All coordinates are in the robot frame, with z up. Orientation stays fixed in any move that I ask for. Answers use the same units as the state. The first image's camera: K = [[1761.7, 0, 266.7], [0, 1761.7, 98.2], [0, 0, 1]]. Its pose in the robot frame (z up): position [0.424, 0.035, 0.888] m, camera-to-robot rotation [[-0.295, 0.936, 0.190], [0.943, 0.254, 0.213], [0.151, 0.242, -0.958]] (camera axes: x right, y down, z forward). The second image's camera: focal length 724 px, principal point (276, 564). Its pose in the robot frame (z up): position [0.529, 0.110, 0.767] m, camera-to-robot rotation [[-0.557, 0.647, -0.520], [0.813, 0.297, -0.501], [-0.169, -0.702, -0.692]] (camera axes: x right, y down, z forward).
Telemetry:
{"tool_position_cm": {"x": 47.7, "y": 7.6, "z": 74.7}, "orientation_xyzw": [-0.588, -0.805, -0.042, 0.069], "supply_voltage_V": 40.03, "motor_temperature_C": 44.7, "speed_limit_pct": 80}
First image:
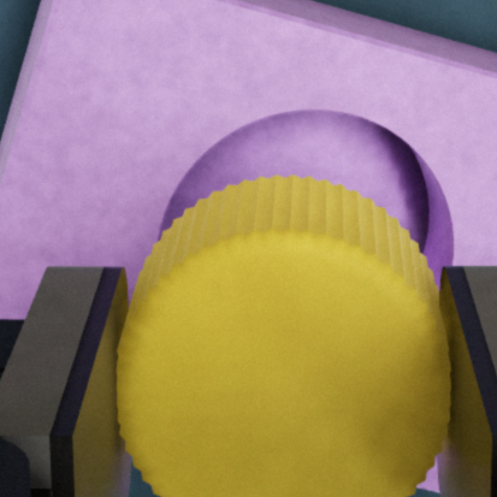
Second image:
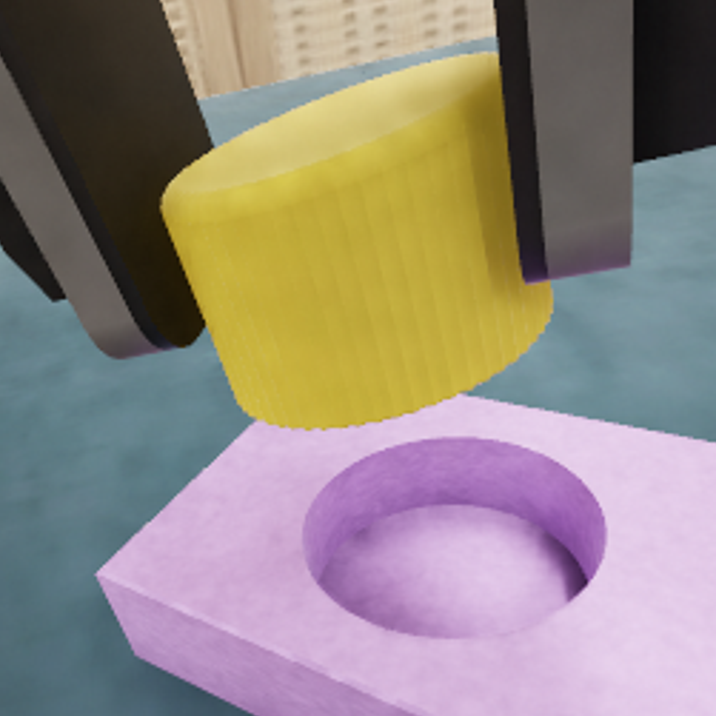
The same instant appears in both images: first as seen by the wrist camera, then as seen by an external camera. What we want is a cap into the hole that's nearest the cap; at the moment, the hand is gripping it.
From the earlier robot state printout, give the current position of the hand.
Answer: {"x": 47.7, "y": 7.6, "z": 74.7}
